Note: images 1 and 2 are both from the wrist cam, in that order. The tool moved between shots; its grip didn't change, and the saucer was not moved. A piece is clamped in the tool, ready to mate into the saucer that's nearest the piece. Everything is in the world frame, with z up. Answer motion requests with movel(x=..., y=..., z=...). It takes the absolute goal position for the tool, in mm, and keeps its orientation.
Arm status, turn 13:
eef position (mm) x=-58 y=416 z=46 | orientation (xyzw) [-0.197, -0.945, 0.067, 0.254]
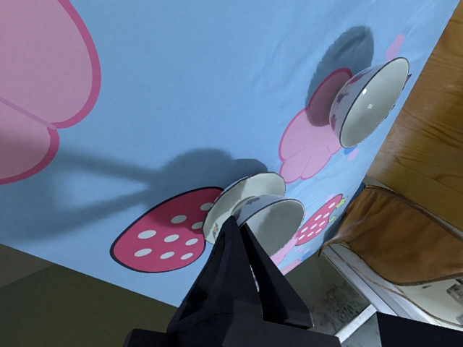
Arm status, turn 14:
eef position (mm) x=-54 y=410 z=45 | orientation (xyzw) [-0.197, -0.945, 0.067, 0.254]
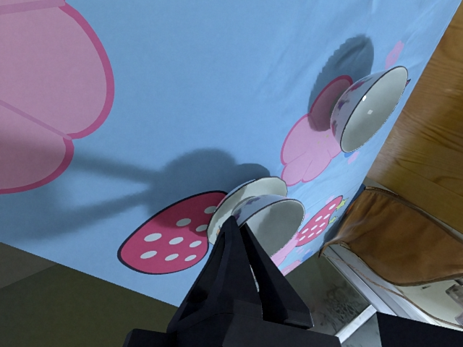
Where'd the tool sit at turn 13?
x=-58 y=416 z=46
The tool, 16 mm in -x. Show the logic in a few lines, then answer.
Now at x=-54 y=410 z=45
Move by x=-16 y=0 z=0
x: -54 - 16 = -70
y: 410 + 0 = 410
z: 45 + 0 = 45
Answer: movel(x=-70, y=410, z=45)
